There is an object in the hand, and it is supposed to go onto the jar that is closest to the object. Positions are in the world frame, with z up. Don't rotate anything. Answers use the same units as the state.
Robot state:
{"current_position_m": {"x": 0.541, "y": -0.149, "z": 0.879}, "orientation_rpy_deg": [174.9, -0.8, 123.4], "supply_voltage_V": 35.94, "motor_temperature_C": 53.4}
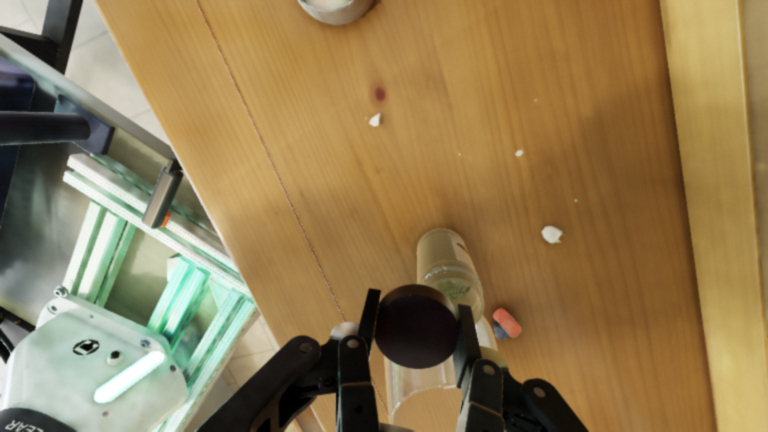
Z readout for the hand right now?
0.879
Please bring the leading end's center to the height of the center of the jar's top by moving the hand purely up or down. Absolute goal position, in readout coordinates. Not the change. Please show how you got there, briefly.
Now at {"x": 0.541, "y": -0.149, "z": 0.879}
Move by {"x": 0.000, "y": 0.000, "z": -0.019}
x: 0.541 + 0.000 = 0.541
y: -0.149 + 0.000 = -0.149
z: 0.879 - 0.019 = 0.860
Answer: {"x": 0.541, "y": -0.149, "z": 0.860}
